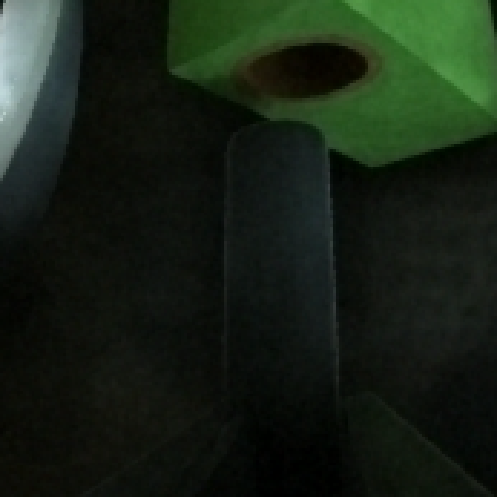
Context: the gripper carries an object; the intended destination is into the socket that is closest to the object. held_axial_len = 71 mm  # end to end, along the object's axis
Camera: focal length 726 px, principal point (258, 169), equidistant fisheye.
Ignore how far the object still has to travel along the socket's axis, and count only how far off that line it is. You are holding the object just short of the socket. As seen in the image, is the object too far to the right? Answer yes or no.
No

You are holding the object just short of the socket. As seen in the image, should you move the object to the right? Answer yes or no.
Yes

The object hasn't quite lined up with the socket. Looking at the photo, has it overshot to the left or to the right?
It has overshot to the left.

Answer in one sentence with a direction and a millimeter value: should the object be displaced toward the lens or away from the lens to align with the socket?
It should be displaced 3 mm toward the lens.

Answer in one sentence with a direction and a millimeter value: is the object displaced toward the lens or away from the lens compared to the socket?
It is displaced 3 mm away from the lens.

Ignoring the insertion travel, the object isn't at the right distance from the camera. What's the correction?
Bring it closer to the camera.
